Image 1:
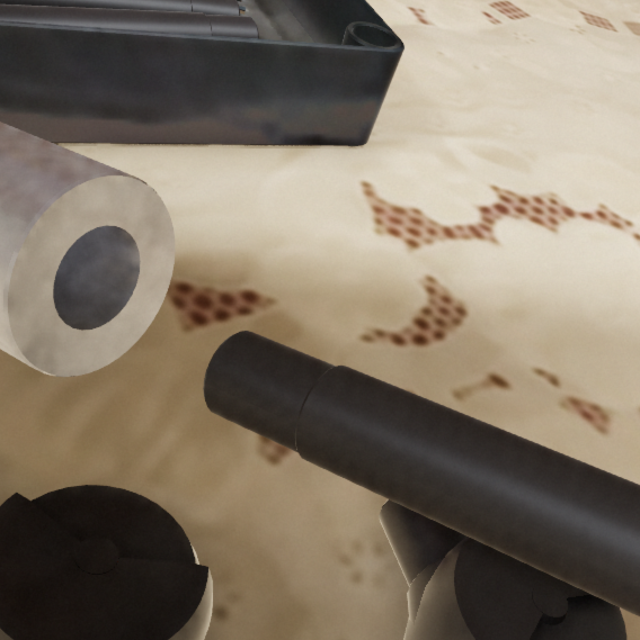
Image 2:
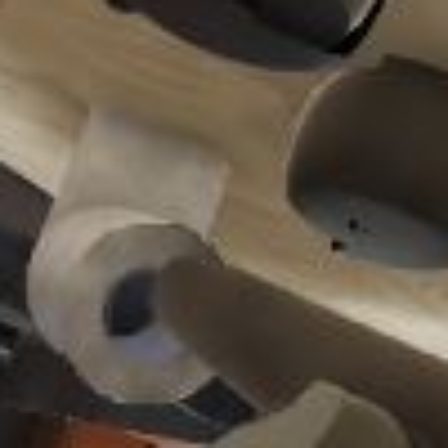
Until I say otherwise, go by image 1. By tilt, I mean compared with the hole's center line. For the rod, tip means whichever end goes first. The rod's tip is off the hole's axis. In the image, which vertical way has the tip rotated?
Down
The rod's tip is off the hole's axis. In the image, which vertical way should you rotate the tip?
Up
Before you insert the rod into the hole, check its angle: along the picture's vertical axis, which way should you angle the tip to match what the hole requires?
Up
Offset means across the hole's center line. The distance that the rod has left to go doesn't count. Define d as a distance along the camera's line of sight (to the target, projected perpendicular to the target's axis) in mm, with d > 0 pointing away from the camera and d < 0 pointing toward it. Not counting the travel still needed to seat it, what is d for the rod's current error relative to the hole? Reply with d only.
5
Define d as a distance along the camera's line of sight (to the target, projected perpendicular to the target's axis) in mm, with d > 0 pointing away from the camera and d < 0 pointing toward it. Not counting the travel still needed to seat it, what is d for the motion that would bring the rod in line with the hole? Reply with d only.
-5
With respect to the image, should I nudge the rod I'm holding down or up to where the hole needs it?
up
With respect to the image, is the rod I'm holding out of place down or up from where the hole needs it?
down
